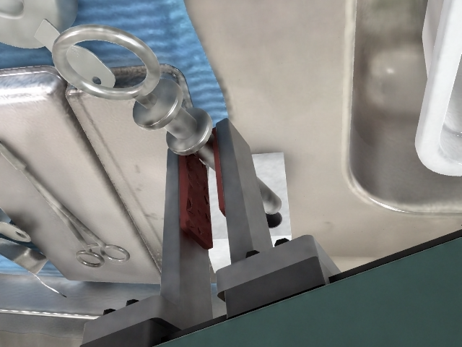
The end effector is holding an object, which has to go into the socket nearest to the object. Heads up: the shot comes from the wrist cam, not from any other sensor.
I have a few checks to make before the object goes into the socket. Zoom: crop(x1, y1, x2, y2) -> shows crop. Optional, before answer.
crop(200, 170, 310, 280)
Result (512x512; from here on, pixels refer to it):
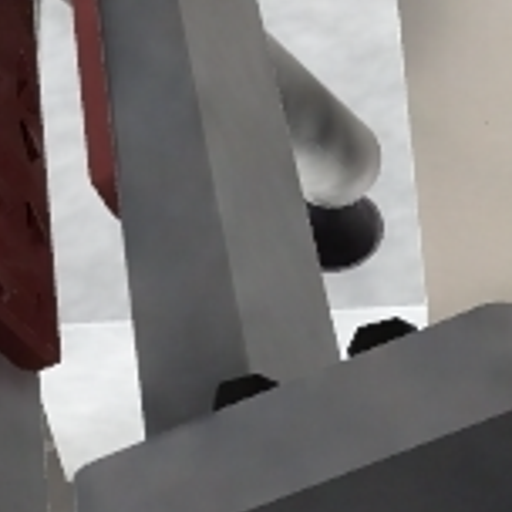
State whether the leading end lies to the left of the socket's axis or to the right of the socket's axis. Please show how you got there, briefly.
Leading end at [343, 168], socket at [328, 228]
Gap along the axis ≈ 18.6 mm
Pushed straight in, it lands at [350, 266]
Its miss has a component of 18.8 px to the right
Scale that way ≈ 8.8 px/mm
Offset = 18.8 / 8.8 = 2.1 mm
So: Right
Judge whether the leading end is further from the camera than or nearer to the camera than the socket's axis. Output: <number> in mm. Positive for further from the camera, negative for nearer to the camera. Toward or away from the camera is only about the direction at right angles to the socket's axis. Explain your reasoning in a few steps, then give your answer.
Leading end at [343, 168], socket at [328, 228]
Gap along the axis ≈ 18.6 mm
Pushed straight in, it lands at [350, 266]
Its miss has a component of 39.6 px nearer to the camera
Scale that way ≈ 7.29 px/mm
Offset = 39.6 / 7.29 = 5.4 mm
So: -5.4
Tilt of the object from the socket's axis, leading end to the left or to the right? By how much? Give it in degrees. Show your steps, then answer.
Leading end at [343, 168]
10 mm back along its center line: [304, 134]
If it were straight, that would be at [338, 109]
The difference has a component of 36.7 px to the left
At about 9.84 px/mm, that's 36.7 / 9.84 = 3.7 mm
Its tail end leans asin(3.7 / 10) = 22° that way, so its leading end points to the right
So: 22° right
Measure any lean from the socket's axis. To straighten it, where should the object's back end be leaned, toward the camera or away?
It should be leaned away from the camera.
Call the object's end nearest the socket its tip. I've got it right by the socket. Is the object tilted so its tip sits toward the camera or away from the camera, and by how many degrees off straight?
Tip away from the camera, 14°
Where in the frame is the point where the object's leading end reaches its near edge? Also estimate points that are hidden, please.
[350, 210]
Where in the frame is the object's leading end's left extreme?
[300, 178]
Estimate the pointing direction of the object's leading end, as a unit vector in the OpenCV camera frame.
[0.48, 0.40, 0.78]
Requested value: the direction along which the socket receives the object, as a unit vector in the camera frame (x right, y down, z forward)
[0.12, 0.66, 0.74]
